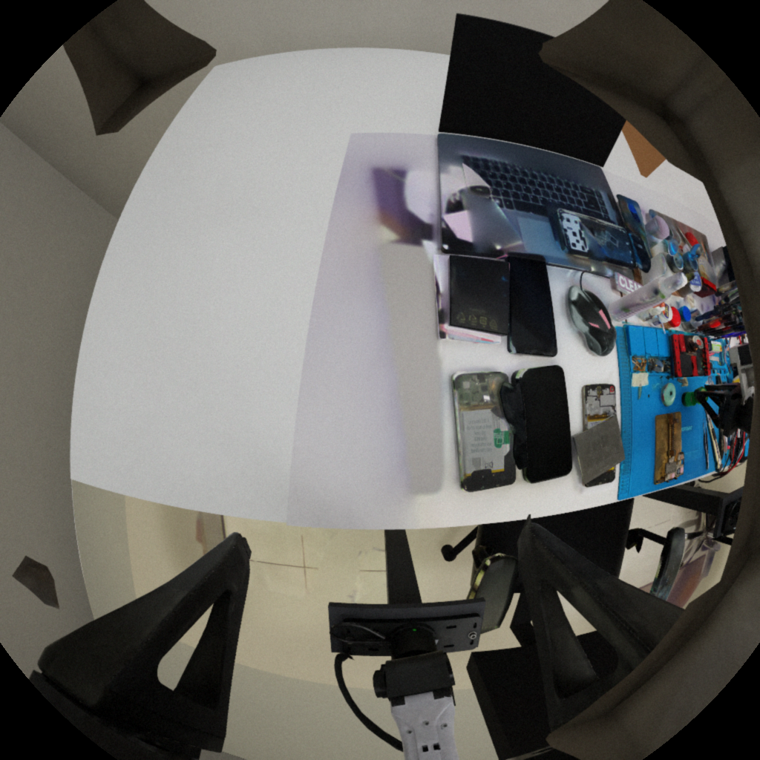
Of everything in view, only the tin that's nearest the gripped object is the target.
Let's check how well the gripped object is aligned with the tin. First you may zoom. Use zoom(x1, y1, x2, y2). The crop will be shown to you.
zoom(660, 340, 760, 440)
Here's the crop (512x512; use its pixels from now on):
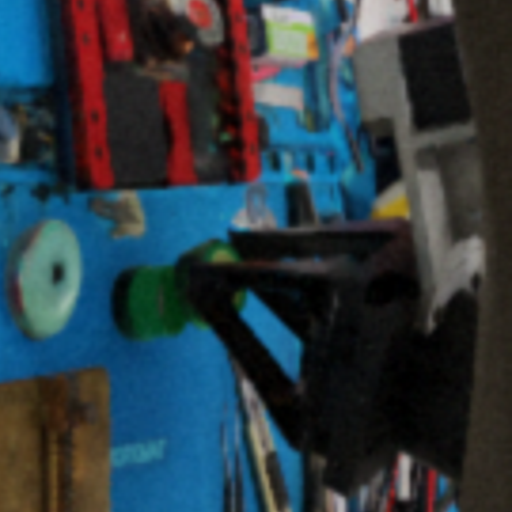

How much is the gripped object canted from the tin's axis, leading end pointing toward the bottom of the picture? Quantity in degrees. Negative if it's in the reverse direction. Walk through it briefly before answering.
Leading end at [196, 290]
10 mm back along its center line: [215, 281]
If it were straight, that would be at [216, 288]
The difference has a component of 6.7 px toward the top of the picture
At about 2.83 px/mm, that's 6.7 / 2.83 = 2.4 mm
Its tail end leans asin(2.4 / 10) = 14° that way, so its leading end points toward the bottom of the picture
So: +14

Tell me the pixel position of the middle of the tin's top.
[173, 300]

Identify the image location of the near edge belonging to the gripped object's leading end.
[175, 292]

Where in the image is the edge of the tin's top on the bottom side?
[174, 336]

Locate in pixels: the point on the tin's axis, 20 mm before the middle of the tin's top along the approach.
[213, 296]

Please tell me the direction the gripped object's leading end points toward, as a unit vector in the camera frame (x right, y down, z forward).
[0.06, 0.33, 0.94]

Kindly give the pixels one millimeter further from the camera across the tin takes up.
1.3

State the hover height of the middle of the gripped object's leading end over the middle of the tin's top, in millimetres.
10.1 mm

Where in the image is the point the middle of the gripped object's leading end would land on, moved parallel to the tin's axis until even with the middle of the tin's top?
[177, 292]
